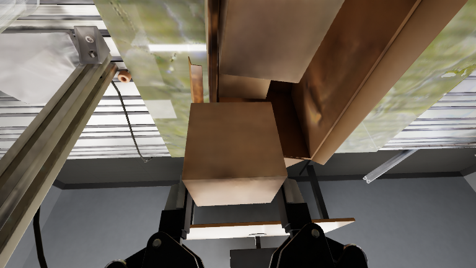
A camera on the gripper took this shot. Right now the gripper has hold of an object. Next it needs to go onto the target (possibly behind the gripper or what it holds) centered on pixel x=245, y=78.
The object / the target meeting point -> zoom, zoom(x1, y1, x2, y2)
zoom(140, 0, 370, 230)
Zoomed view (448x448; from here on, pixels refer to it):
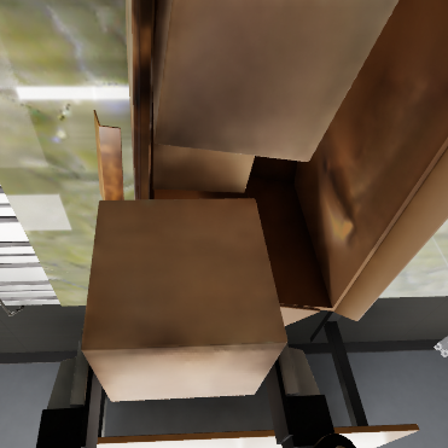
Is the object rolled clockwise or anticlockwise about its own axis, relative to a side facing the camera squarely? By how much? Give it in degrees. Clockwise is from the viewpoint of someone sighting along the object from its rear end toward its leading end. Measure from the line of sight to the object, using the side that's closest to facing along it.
2° clockwise
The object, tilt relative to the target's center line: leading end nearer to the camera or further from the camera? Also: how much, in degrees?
1° nearer
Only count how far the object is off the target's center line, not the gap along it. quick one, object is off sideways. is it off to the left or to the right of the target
to the left
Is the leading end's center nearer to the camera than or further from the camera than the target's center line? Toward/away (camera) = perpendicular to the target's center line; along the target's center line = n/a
Nearer
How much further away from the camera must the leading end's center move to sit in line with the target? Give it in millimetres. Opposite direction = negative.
5.3
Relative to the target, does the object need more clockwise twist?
Yes.
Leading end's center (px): x=178, y=243
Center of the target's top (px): x=204, y=153
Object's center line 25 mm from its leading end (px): x=180, y=295
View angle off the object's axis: 52°
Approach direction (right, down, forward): [-0.04, -0.81, 0.59]
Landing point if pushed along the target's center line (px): x=175, y=146
